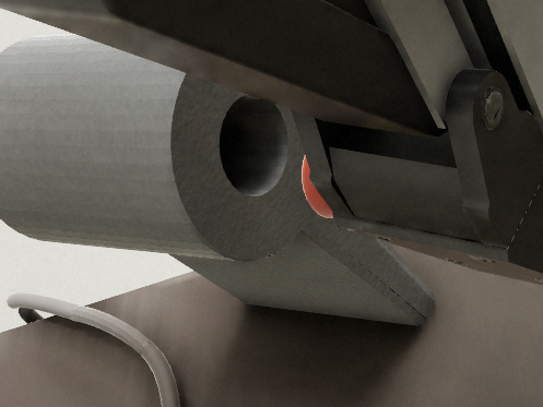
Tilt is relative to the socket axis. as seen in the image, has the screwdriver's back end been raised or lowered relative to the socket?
it's been lowered.

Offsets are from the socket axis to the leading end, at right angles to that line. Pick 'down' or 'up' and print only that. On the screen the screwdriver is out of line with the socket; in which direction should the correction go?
up

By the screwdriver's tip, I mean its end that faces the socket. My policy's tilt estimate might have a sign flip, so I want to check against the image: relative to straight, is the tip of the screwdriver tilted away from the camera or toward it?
The tip is tilted away from the camera.

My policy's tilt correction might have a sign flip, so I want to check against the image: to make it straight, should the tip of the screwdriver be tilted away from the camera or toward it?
The tip should be tilted toward the camera.

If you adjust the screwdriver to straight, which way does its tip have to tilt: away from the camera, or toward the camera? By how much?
Toward the camera, 2 degrees
